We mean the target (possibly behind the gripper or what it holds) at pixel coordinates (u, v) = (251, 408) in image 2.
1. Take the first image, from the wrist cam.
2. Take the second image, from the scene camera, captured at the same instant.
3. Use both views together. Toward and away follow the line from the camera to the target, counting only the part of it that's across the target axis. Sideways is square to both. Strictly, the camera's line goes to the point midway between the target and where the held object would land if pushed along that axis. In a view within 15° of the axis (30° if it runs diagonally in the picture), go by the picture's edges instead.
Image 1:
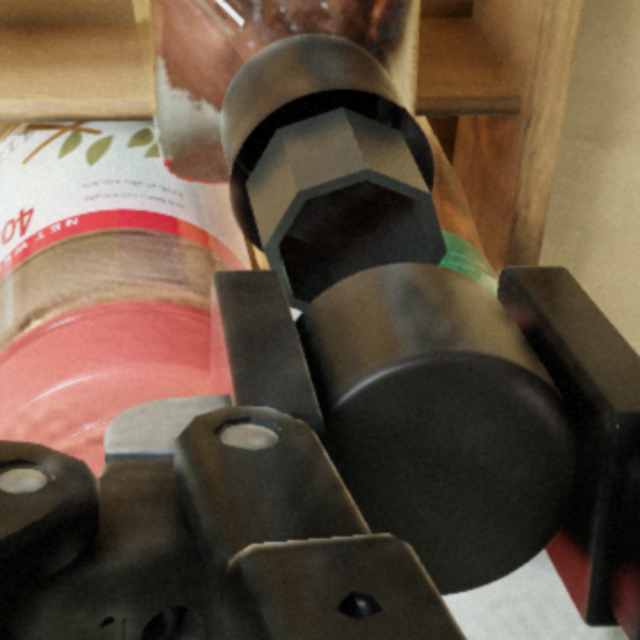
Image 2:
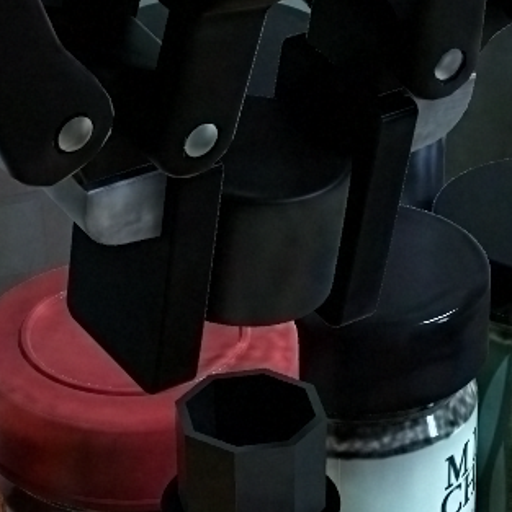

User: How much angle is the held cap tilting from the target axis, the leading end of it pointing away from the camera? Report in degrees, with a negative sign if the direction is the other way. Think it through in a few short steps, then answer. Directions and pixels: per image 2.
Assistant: If it were straight, the held cap would be seen about 59° from end-on
It's seen about 55° from end-on
Its rear end leans 59 - 55 = 4° nearer to the camera, so its leading end points further from the camera
So: 4

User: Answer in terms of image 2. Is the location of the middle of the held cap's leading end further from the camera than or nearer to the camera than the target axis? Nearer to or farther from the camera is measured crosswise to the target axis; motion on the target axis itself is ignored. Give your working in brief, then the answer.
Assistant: Image 2: leading end at (238, 270), target at (251, 408)
Image 1: leading end at (398, 375), target at (354, 250)
Let g be the gap along the axis, d the offset away from image 2's camera, and s the offset to the right in image 2
s ≈ -1.4 mm
In image 2 it looks 19.0 mm out along the axis: 0.83 g + 0.56 d = 19.0
In image 1 it looks -0.2 mm across the axis (right is positive): -0.84 d - 0.53 s = -0.2
Solving: g = 22.1 mm, d = 1.1 mm
So: Further

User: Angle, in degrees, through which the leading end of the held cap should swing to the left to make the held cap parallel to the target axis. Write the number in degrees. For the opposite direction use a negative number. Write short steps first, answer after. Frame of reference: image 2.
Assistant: Leading end at (238, 270)
20 mm back along its center line: (250, 146)
If it were straight, that would be at (235, 140)
The difference has a component of 14.3 px to the right
At about 7.67 px/mm, that's 14.3 / 7.67 = 1.9 mm
Its rear end leans asin(1.9 / 20) = 5° that way, so its leading end points to the left
So: -5
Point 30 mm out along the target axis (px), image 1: (412, 406)
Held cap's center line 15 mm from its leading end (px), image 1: (429, 452)
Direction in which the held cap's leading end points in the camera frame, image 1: [-0.01, -0.40, 0.92]
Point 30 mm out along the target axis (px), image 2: (248, 224)
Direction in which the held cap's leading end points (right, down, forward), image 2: [-0.16, 0.78, 0.60]
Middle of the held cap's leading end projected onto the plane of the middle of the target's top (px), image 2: (240, 404)
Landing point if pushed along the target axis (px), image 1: (357, 263)
